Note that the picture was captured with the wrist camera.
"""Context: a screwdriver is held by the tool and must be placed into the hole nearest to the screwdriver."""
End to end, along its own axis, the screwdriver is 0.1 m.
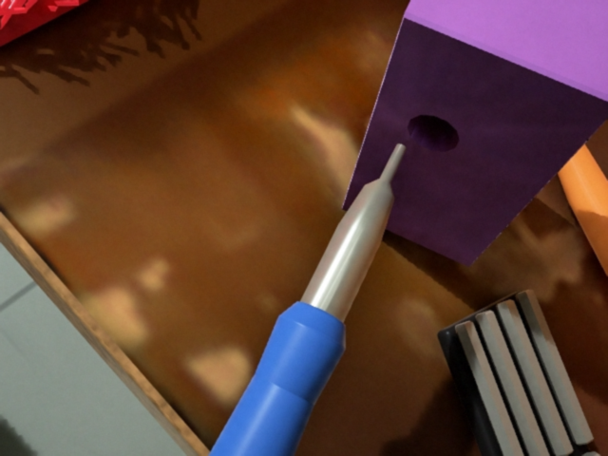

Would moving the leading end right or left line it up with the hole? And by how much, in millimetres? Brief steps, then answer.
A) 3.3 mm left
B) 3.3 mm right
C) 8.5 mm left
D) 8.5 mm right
Leading end at [401, 146], hole at [432, 133]
Gap along the axis ≈ 2.3 mm
Pushed straight in, it lands at [407, 135]
Its miss has a component of 22.9 px left
Scale that way ≈ 6.96 px/mm
Offset = 22.9 / 6.96 = 3.3 mm
=> B
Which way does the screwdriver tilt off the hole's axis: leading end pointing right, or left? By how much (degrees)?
1° right
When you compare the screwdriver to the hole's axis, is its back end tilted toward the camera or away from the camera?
Away
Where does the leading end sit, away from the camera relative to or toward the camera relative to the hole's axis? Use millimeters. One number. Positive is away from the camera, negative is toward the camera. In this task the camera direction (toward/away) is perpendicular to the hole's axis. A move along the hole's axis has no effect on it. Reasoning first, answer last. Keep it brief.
Leading end at [401, 146], hole at [432, 133]
Gap along the axis ≈ 2.3 mm
Pushed straight in, it lands at [407, 135]
Its miss has a component of 11.6 px away from the camera
Scale that way ≈ 4.26 px/mm
Offset = 11.6 / 4.26 = 2.7 mm
=> +2.7
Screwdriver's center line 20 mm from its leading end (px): [343, 267]
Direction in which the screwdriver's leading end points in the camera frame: [0.44, -0.86, 0.25]
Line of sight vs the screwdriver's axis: 64°
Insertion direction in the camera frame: [0.42, -0.81, 0.41]
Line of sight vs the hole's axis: 52°
